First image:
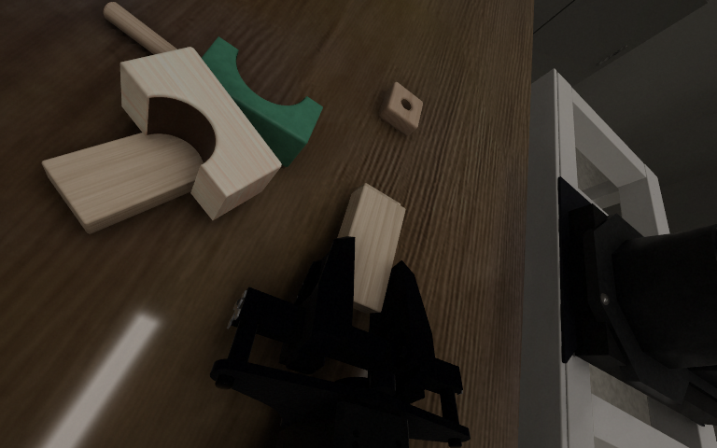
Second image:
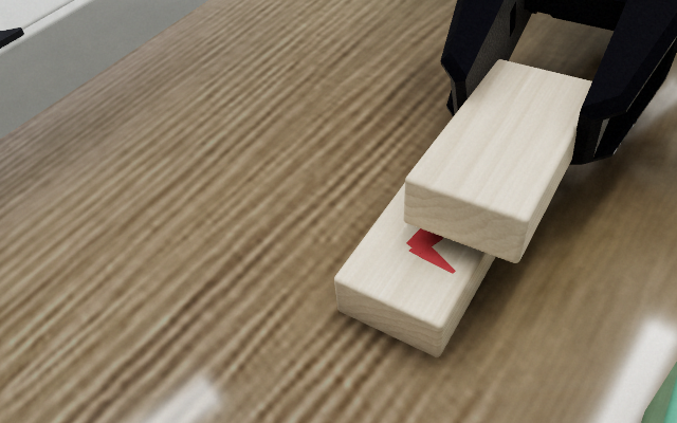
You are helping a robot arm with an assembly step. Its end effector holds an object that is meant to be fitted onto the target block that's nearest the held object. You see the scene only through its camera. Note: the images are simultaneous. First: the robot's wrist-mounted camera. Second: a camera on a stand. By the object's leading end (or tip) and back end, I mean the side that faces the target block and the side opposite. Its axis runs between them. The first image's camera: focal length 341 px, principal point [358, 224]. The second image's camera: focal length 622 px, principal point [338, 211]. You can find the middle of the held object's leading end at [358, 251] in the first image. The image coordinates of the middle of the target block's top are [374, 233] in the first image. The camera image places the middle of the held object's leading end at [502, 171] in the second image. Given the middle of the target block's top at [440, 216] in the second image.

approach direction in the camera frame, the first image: [-0.53, 0.31, 0.79]
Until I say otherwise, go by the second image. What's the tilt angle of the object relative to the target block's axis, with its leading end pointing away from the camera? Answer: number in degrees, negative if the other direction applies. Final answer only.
-4
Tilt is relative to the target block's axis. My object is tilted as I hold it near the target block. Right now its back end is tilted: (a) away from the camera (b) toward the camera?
a
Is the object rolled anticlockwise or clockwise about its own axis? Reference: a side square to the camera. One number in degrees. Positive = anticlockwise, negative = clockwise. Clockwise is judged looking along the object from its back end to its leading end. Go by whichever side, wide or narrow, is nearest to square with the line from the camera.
-14
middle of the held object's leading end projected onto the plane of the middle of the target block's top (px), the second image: [500, 184]
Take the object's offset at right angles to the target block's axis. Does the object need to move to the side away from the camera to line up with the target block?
No
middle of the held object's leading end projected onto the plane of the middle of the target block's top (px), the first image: [353, 253]
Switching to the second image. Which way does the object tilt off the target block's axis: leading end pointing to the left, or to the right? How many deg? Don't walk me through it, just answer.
1 deg left
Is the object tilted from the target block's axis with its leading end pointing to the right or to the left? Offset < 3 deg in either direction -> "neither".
neither
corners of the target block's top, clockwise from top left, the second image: [439, 132], [536, 162], [442, 327], [330, 277]
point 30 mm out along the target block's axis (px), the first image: [408, 215]
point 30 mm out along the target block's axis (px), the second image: [446, 120]
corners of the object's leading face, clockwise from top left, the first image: [351, 192], [391, 215], [366, 314], [318, 294]
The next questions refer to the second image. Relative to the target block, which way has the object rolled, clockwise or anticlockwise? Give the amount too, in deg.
1 deg anticlockwise
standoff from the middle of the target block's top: 4.6 mm
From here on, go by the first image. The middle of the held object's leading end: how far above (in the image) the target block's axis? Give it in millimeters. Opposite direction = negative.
-4.9
